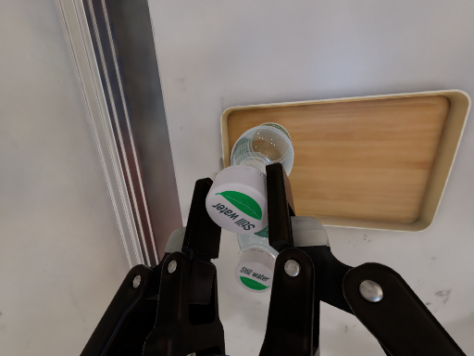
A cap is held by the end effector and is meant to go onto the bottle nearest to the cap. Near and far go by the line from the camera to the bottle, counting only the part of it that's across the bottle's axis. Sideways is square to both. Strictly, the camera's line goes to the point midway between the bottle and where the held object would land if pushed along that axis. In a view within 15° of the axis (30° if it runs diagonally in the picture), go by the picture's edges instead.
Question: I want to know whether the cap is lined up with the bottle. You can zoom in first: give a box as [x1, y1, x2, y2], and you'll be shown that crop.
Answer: [180, 150, 310, 280]
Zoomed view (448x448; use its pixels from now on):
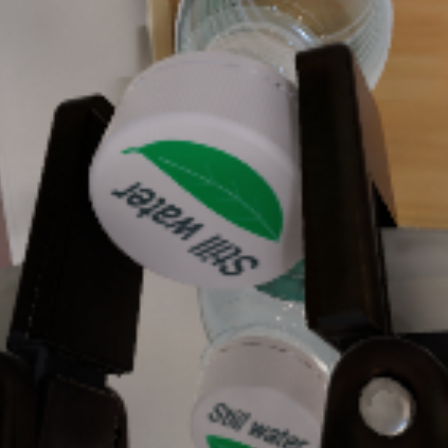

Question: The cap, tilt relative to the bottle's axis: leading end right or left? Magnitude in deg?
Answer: 7° left

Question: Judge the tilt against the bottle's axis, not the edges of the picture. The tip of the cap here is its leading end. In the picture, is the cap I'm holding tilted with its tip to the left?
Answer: Yes

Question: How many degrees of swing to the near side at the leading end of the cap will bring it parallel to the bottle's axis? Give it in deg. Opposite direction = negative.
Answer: -12

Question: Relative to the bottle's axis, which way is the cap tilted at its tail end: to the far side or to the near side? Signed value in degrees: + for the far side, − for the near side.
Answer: 12

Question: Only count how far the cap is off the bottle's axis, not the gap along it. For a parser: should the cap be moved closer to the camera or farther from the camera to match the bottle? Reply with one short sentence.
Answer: It should be moved farther from the camera.

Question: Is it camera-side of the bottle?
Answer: Yes.
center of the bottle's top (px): (238, 114)
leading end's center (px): (218, 143)
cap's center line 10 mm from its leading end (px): (205, 186)
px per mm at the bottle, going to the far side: 4.9
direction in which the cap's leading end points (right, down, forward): [0.22, -0.54, 0.81]
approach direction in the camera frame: [0.24, -0.32, 0.92]
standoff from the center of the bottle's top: 22 mm
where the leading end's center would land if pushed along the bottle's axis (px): (243, 96)
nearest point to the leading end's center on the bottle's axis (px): (212, 164)
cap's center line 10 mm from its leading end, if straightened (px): (203, 171)
